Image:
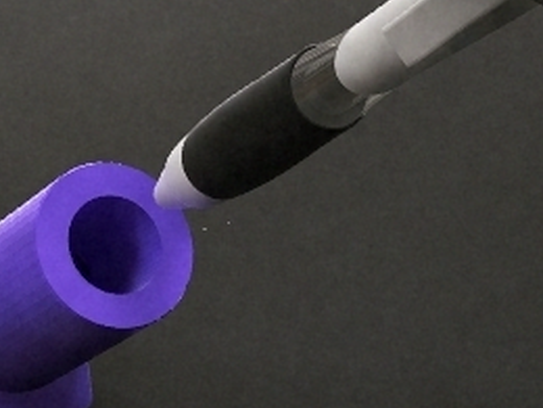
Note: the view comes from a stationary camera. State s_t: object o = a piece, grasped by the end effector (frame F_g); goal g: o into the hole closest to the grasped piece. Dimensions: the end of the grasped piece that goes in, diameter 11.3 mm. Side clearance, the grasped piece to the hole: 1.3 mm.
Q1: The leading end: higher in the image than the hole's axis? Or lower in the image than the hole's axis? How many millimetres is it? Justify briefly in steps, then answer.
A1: Leading end at (166, 195), hole at (115, 244)
Gap along the axis ≈ 3.5 mm
Pushed straight in, it lands at (155, 202)
Its miss has a component of 47.3 px toward the top of the picture
Scale that way ≈ 7.02 px/mm
Offset = 47.3 / 7.02 = 6.7 mm
=> Higher, 6.7 mm
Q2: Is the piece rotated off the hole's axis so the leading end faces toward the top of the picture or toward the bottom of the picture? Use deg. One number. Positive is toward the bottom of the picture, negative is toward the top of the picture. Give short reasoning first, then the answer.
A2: Leading end at (166, 195)
50 mm back along its center line: (318, 94)
If it were straight, that would be at (335, 82)
The difference has a component of 14.6 px toward the bottom of the picture
At about 7.87 px/mm, that's 14.6 / 7.87 = 1.9 mm
Its rear end leans asin(1.9 / 50) = 2° that way, so its leading end points toward the top of the picture
=> -2
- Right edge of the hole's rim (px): (162, 250)
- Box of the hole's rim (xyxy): [68, 195, 162, 294]
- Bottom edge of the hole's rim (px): (115, 294)
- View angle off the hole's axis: 28°
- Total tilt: 3°
